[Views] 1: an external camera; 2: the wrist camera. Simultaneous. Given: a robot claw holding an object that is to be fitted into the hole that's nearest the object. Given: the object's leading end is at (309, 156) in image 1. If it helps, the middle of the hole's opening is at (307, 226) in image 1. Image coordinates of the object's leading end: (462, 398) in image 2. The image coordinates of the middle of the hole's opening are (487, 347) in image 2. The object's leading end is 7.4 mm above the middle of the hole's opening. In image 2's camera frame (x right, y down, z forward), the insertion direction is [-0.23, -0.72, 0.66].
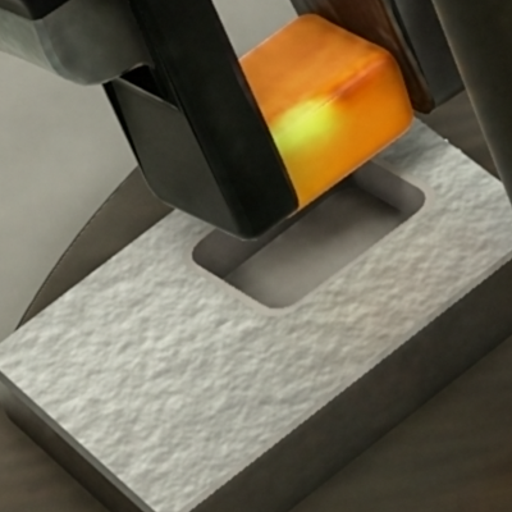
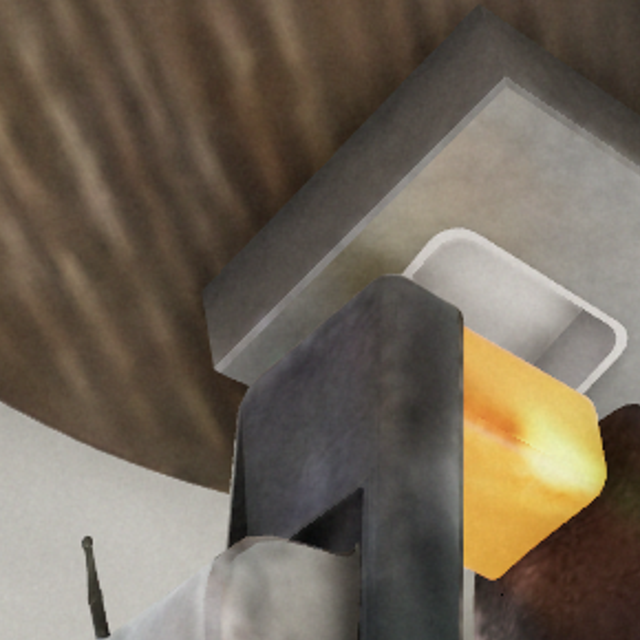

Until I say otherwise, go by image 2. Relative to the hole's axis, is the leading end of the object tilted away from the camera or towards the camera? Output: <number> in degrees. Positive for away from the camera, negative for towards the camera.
-2
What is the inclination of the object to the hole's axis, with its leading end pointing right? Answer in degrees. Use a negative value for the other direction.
+3
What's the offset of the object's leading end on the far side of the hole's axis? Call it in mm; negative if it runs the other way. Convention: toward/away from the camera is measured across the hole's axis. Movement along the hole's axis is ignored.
-2.5
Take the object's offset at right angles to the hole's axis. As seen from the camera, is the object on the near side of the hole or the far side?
near
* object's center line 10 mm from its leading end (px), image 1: (282, 94)
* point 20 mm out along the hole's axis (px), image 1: (257, 107)
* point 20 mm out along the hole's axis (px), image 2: (536, 513)
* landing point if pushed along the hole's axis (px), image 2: (445, 339)
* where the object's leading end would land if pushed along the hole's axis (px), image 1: (328, 200)
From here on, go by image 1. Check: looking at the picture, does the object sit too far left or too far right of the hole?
Too far right
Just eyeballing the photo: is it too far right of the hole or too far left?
It's too far right.
